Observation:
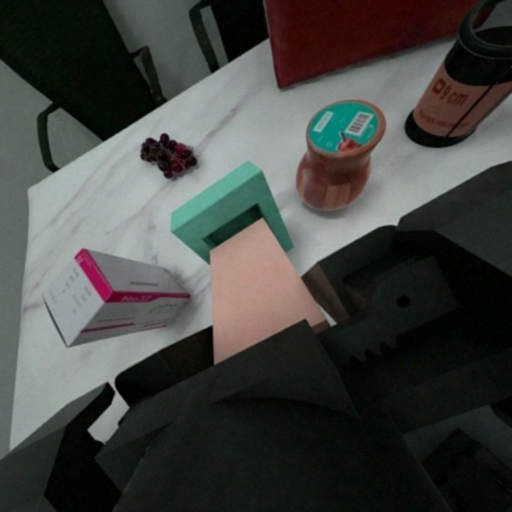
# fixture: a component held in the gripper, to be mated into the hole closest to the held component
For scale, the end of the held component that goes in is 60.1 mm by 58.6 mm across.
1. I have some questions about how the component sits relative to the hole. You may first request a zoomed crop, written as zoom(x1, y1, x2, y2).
zoom(130, 190, 320, 380)
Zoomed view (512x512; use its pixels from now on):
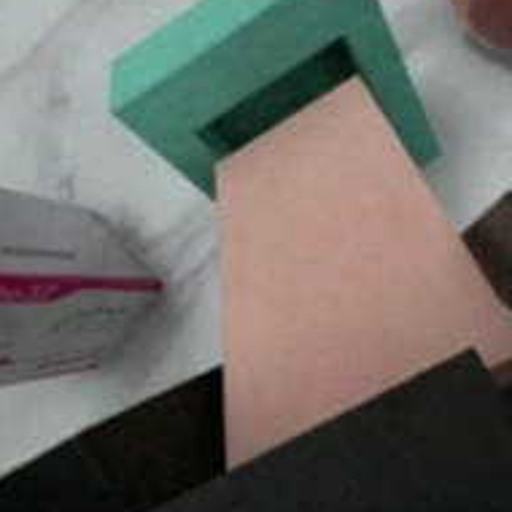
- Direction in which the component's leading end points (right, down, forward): [-0.24, -0.61, 0.76]
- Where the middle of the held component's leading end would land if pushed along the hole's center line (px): [319, 159]

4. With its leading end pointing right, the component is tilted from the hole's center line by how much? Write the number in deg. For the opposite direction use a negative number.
5

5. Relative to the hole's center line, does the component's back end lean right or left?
Left

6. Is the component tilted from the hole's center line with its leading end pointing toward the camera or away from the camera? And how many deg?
Away, 5°

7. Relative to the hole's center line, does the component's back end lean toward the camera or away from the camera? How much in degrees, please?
Toward, 5°

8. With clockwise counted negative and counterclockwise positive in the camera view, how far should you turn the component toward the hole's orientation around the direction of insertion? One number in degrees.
-2°

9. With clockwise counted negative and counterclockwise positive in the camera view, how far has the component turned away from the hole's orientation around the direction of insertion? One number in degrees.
+2°
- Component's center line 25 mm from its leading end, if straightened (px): [348, 215]

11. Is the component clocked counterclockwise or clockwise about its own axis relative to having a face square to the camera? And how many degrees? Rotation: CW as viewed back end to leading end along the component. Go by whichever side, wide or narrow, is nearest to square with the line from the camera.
Counterclockwise, 15°
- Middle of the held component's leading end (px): [325, 171]

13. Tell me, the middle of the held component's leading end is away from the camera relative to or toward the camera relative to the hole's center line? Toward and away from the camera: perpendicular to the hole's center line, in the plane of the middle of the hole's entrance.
Away

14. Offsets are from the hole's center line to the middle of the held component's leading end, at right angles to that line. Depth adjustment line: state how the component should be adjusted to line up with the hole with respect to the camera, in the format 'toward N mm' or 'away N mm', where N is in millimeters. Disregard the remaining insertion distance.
toward 11.7 mm
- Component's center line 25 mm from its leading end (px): [341, 214]
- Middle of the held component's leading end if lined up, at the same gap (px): [315, 150]
